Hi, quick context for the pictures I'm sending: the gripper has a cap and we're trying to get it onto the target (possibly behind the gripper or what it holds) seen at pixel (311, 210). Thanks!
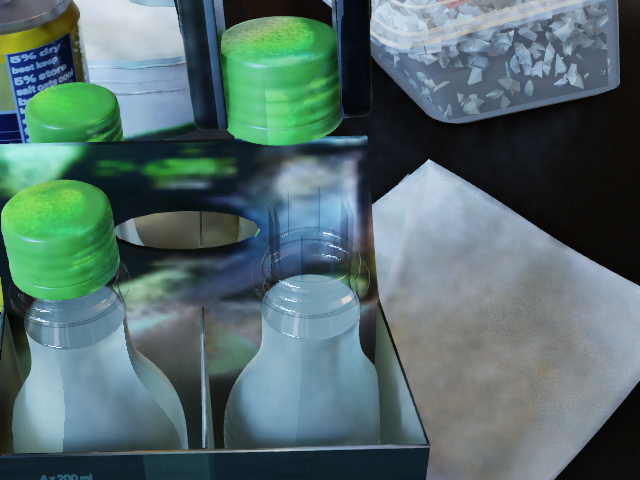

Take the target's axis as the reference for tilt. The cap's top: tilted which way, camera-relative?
Away from the camera.
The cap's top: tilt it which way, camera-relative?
Toward the camera.
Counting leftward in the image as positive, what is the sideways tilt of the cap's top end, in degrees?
1.5°
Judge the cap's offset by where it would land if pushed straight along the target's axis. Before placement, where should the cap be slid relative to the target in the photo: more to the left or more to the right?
It should be slid more to the right.
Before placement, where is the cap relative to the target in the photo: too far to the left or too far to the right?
It's too far to the left.
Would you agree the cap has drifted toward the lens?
Yes
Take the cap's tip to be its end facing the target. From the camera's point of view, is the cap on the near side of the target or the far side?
The near side.
